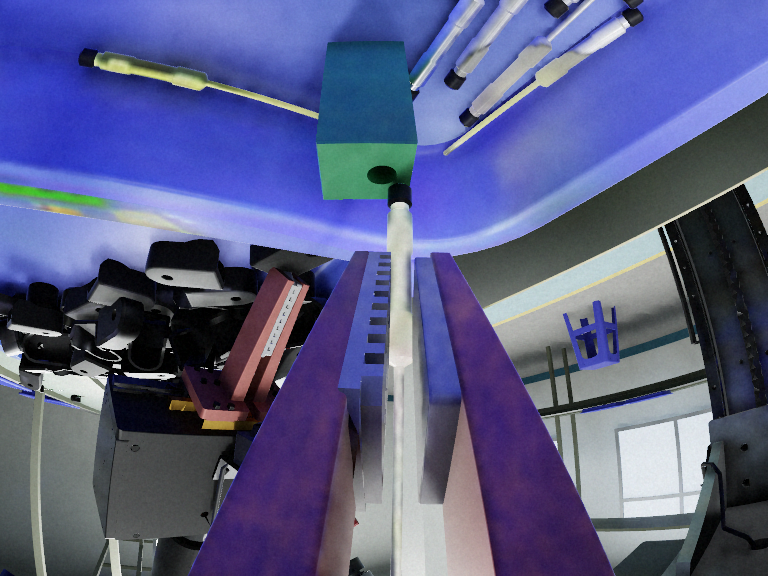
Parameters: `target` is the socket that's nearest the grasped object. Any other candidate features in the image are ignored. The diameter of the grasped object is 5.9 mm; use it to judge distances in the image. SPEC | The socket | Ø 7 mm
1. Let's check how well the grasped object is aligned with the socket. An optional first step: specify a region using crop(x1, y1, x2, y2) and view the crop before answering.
crop(310, 150, 480, 320)
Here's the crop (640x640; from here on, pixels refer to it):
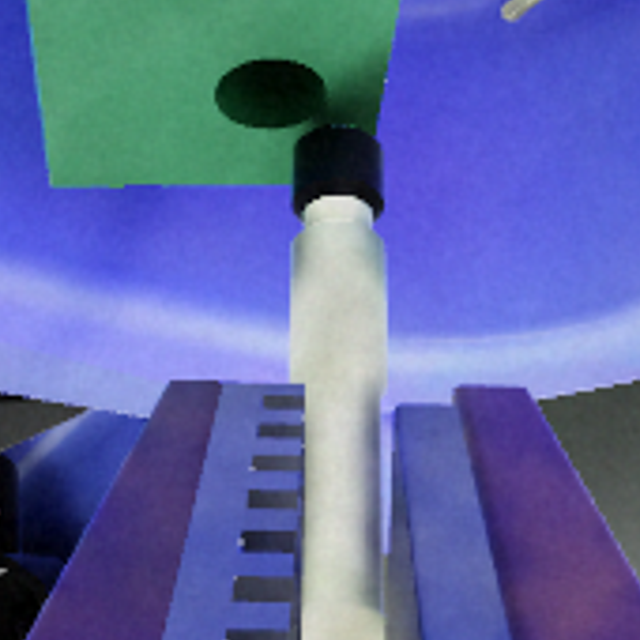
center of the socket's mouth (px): (270, 95)
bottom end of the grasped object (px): (337, 145)
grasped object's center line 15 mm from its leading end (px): (338, 344)
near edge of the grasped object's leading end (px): (336, 116)
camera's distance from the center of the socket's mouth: 9.1 cm
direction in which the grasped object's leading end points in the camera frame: [0.02, -0.91, 0.40]
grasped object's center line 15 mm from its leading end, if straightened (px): (352, 346)
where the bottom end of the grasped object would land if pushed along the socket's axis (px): (336, 131)
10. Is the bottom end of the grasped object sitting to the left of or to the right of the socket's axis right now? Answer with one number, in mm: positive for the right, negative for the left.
+4.0
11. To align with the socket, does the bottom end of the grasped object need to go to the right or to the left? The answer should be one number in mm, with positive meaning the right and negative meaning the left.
-4.0
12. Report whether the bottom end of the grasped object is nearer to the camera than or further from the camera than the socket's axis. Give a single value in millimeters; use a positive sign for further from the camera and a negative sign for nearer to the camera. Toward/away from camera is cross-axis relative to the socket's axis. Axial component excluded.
+4.1
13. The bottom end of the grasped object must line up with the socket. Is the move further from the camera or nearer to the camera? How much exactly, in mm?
4.1 mm nearer
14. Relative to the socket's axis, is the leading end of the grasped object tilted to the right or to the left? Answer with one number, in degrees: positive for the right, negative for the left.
+3.1
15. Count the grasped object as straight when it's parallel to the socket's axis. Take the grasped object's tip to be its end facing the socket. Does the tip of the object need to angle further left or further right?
Further left
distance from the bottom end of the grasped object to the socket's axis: 5.8 mm
